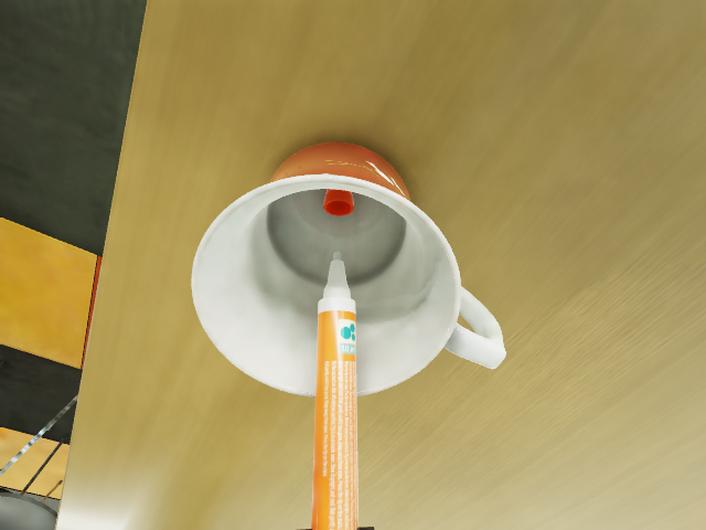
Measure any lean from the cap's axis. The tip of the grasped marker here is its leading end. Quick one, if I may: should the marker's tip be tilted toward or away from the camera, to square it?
Toward
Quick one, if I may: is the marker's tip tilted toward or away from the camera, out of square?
Away
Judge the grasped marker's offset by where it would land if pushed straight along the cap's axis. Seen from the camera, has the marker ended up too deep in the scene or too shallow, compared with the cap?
Too deep
